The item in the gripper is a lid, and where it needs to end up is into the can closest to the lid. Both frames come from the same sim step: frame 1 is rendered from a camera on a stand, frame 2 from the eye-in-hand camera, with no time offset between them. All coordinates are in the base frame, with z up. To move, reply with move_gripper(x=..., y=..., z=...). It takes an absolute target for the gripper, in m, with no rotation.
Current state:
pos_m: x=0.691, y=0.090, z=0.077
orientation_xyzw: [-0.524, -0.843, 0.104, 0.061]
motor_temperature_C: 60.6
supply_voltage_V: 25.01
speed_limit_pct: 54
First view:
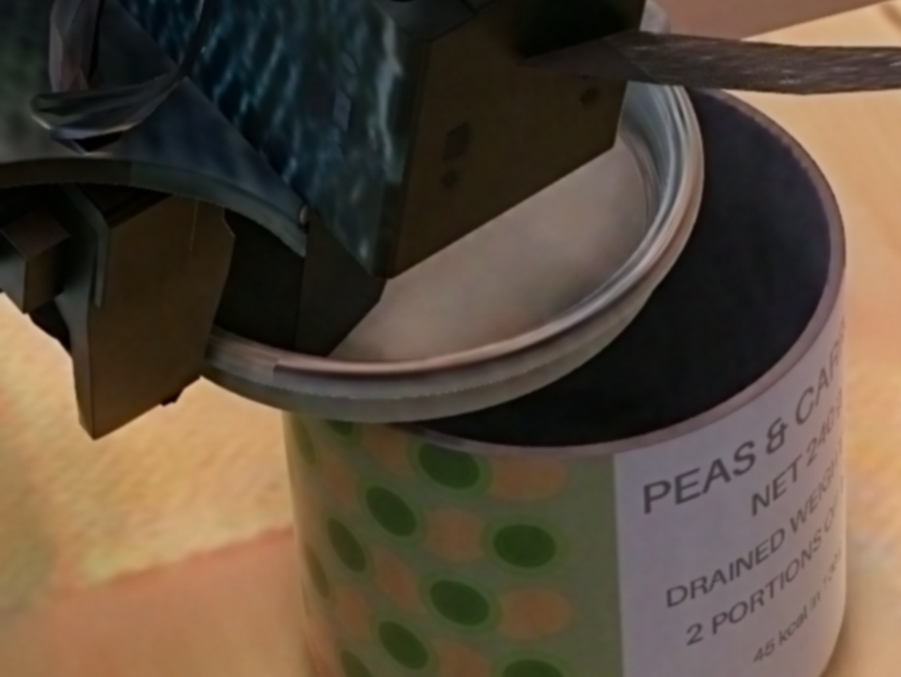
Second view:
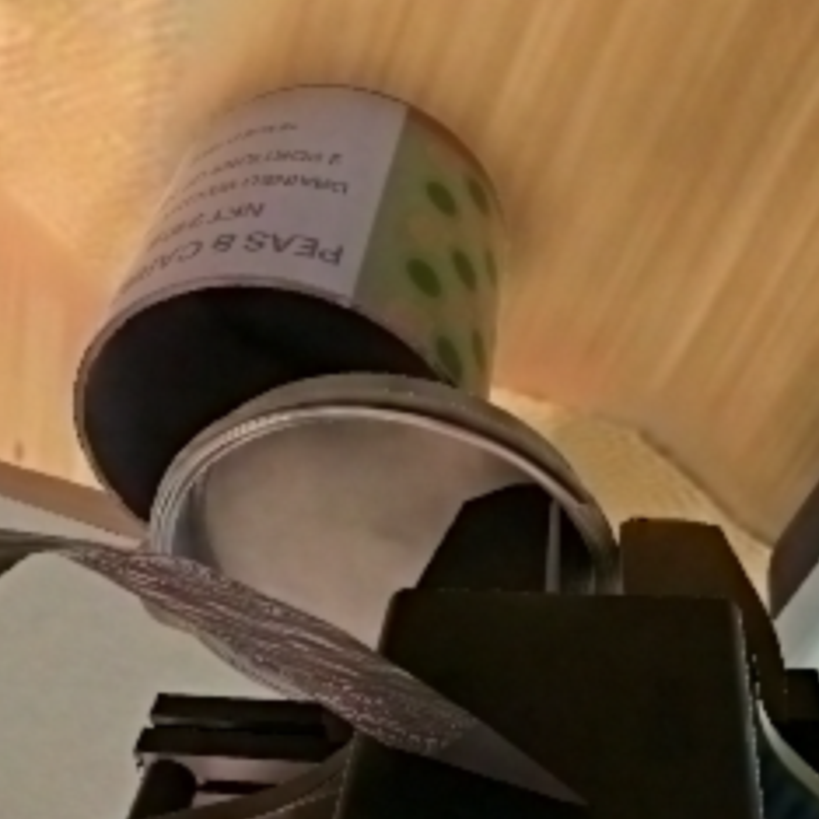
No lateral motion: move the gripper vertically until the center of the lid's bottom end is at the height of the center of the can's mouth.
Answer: move_gripper(x=0.691, y=0.090, z=0.062)

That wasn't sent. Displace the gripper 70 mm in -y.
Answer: move_gripper(x=0.691, y=0.020, z=0.077)
